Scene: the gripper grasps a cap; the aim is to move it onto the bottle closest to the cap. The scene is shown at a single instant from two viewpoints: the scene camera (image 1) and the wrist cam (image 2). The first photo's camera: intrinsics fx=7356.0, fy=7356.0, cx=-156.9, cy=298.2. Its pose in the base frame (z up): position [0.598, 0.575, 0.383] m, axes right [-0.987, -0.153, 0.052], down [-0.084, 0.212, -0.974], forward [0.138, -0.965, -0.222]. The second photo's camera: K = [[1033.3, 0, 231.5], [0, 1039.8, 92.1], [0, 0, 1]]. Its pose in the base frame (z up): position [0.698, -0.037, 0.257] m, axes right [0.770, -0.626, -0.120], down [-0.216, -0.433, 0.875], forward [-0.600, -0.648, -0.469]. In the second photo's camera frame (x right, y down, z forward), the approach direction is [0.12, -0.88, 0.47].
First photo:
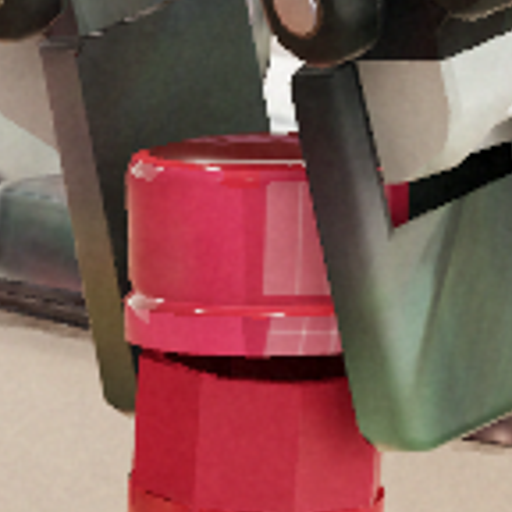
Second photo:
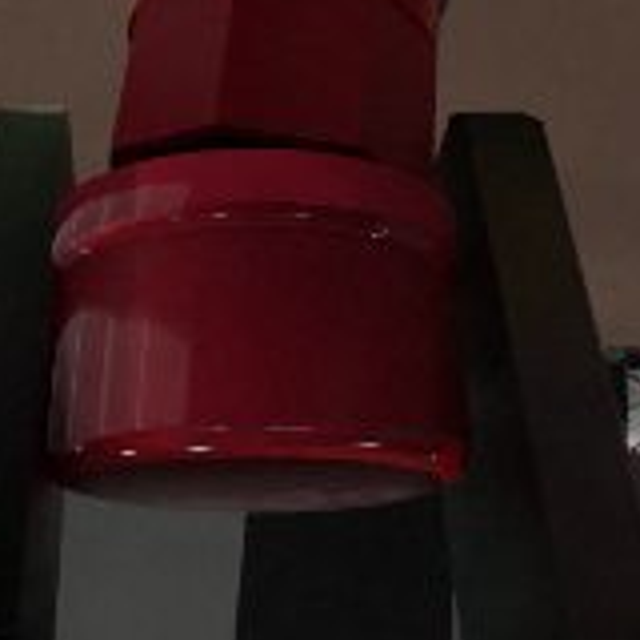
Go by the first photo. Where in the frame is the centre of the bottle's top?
(264, 355)
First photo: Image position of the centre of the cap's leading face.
(282, 333)
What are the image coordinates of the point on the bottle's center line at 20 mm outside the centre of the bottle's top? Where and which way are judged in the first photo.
(278, 145)
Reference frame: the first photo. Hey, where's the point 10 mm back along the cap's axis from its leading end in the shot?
(280, 227)
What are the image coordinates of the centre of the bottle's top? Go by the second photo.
(263, 200)
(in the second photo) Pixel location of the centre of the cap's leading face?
(251, 233)
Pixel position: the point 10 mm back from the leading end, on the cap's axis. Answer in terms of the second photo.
(252, 373)
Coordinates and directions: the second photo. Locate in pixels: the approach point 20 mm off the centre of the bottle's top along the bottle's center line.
(230, 494)
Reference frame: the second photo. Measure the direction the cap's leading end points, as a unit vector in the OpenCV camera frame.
[0.00, -0.88, 0.47]
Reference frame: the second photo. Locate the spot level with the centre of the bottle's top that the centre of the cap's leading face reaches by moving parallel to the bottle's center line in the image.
(254, 207)
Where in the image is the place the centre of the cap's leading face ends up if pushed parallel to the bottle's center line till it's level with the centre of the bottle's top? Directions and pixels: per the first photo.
(281, 354)
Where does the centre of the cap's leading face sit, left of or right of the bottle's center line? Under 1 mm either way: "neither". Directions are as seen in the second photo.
neither
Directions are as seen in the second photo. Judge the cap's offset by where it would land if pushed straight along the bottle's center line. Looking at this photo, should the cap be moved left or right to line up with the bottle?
It should be moved right.
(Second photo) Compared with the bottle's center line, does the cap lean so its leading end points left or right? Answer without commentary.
Left
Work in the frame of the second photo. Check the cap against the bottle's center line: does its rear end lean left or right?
Right
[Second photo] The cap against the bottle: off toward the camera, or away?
away
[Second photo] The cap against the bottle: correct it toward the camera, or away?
toward the camera
